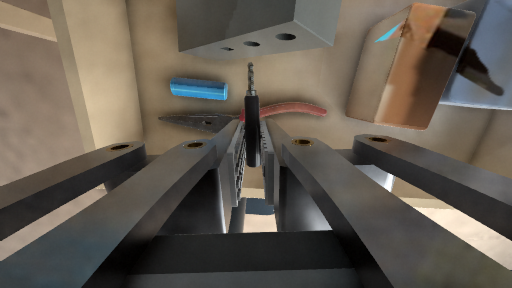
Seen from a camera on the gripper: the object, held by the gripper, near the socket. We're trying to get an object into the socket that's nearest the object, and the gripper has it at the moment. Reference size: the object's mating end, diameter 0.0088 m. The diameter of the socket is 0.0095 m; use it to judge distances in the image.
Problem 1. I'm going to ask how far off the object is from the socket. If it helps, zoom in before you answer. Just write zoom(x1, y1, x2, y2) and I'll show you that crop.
zoom(190, 20, 310, 140)
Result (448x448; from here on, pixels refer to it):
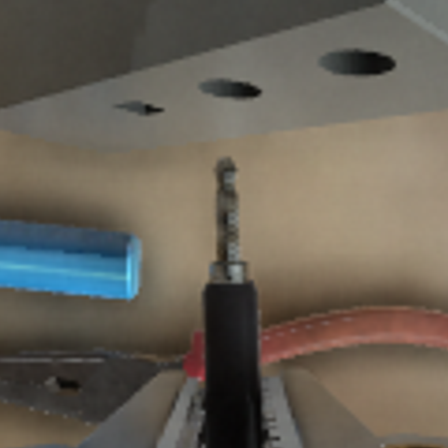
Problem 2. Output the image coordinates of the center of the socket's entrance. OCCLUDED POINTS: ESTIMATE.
(230, 89)
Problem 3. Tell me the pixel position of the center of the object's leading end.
(224, 157)
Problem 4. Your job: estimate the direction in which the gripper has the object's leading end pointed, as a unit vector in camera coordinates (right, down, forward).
[-0.03, -0.93, -0.37]
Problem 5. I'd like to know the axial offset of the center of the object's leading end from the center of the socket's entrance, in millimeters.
9.9 mm
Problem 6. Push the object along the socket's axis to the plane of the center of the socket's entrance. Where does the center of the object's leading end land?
(229, 78)
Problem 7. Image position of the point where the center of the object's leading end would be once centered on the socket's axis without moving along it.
(225, 163)
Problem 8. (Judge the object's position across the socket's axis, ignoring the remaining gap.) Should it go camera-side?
No.
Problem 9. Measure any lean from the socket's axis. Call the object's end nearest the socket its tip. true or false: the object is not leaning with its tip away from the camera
true
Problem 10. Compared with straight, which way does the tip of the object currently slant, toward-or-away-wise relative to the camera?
Toward the camera
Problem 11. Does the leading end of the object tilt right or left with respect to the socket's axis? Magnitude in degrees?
Left, 6.3 degrees
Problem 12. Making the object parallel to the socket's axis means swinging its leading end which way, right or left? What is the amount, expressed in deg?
Right, 6.3 degrees
